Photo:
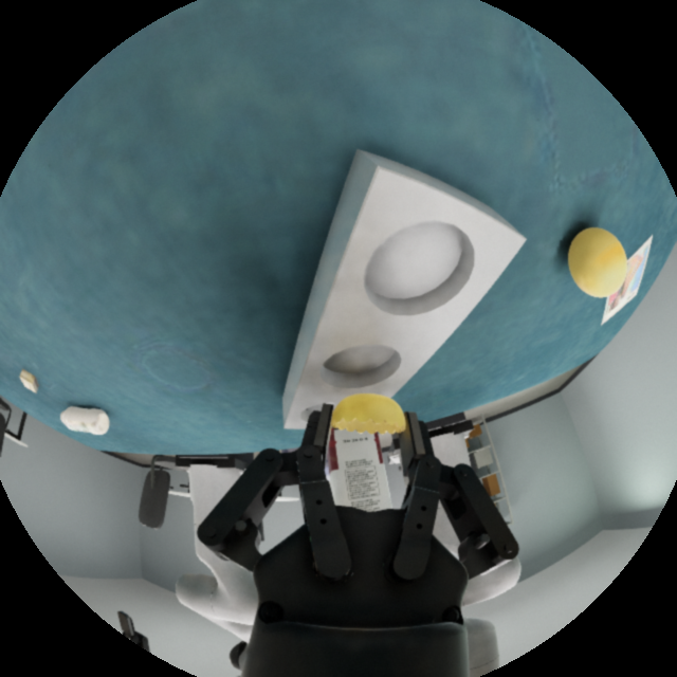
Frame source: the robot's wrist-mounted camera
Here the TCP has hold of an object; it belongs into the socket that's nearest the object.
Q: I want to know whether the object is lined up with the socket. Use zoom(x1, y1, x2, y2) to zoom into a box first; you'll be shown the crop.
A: zoom(300, 330, 450, 480)
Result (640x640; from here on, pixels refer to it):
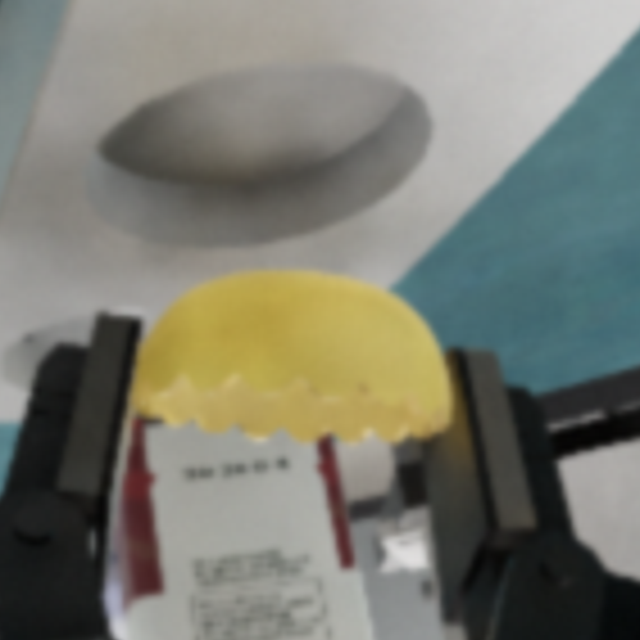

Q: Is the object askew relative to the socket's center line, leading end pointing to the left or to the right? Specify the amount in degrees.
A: Right, 15°

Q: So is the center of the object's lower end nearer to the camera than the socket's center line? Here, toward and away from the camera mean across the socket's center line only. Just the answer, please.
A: No

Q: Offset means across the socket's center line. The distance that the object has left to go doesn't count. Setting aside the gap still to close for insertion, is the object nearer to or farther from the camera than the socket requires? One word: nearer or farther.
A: farther

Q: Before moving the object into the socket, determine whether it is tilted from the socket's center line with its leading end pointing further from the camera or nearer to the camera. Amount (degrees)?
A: Nearer, 7°

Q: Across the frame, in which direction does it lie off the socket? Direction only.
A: right

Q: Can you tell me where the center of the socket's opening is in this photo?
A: (260, 167)

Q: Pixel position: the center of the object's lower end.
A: (299, 292)

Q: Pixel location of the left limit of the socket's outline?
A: (88, 202)

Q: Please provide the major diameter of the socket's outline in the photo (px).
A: 354 px

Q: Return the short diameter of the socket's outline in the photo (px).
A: 176 px

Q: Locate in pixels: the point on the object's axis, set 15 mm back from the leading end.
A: (291, 389)

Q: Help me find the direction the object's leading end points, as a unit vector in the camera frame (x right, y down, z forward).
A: [0.11, -0.87, 0.47]

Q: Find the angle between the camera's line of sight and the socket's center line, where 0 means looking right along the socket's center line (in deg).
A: 60°

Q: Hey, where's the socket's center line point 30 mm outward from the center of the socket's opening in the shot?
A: (300, 362)

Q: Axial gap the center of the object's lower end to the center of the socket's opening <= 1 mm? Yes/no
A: No

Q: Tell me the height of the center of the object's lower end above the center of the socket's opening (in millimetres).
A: 12.6 mm

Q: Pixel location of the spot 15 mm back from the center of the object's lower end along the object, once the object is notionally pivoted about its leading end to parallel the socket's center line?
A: (317, 384)

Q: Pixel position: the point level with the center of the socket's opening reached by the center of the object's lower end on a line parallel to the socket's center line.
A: (284, 220)
